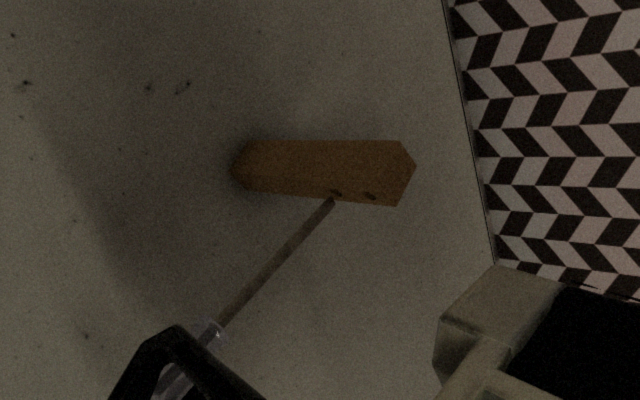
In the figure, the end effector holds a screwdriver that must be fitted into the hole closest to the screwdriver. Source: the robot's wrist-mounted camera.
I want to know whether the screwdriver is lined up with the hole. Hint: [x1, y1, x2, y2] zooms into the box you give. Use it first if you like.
[270, 160, 380, 270]
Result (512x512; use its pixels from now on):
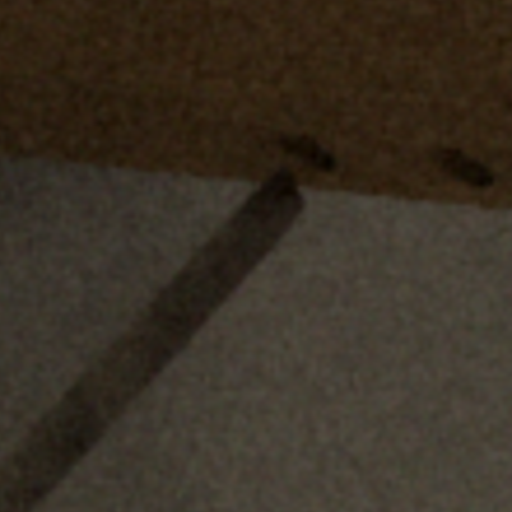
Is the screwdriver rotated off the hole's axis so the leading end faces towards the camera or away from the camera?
Away
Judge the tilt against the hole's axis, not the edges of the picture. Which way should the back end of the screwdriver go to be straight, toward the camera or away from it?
Away from the camera, by 11°.
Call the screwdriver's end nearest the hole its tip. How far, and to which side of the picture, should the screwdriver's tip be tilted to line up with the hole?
12° to the left
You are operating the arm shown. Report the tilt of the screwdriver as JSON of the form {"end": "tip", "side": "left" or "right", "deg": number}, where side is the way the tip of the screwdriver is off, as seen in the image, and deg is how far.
{"end": "tip", "side": "right", "deg": 12}
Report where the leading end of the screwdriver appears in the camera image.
(294, 185)
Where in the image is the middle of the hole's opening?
(307, 152)
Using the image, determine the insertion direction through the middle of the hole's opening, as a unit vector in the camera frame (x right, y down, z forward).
[0.45, -0.81, 0.36]
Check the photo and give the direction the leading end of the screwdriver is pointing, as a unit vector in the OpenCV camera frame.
[0.59, -0.62, 0.52]
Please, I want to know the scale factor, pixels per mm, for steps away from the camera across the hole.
4.3
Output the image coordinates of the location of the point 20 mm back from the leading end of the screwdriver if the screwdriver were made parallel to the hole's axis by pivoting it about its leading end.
(190, 374)
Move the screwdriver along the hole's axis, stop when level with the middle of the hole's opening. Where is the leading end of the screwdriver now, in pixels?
(311, 155)
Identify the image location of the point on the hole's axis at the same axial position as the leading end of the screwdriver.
(290, 183)
